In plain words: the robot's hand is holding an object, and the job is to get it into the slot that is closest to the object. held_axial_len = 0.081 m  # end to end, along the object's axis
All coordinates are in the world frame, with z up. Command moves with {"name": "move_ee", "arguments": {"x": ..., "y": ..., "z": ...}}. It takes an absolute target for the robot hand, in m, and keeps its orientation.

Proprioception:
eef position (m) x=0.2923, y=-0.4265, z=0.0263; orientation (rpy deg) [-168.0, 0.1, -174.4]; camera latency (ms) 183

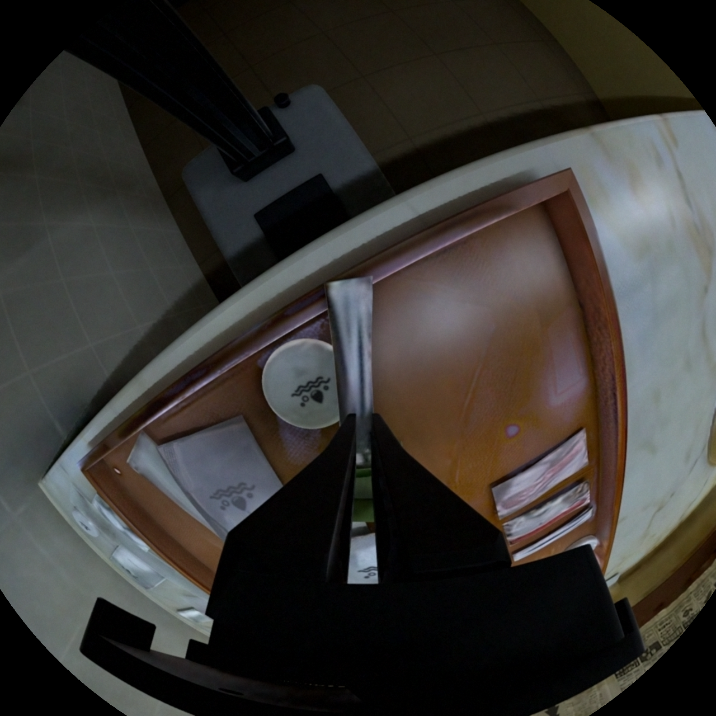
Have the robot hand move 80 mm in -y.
{"name": "move_ee", "arguments": {"x": 0.2923, "y": -0.5065, "z": 0.0263}}
